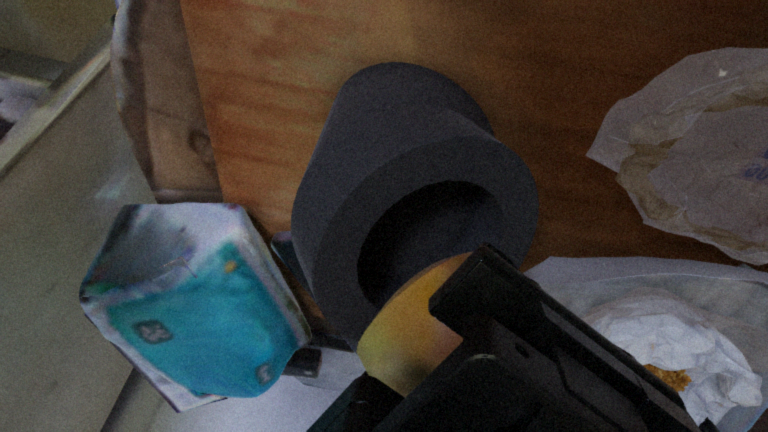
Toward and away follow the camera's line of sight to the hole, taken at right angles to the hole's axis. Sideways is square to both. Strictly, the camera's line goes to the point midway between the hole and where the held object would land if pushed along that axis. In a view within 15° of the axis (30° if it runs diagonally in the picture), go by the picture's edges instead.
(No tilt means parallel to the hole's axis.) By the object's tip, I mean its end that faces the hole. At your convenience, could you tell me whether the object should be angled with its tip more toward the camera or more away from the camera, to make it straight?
Away
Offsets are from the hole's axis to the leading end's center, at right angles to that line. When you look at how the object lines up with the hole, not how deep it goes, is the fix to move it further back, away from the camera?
No
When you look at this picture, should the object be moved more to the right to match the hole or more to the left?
right
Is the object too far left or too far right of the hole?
left
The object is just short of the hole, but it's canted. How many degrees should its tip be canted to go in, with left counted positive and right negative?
-5°
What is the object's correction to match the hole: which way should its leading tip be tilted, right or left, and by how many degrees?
Right, 5 degrees
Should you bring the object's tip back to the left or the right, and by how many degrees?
The right, 5°
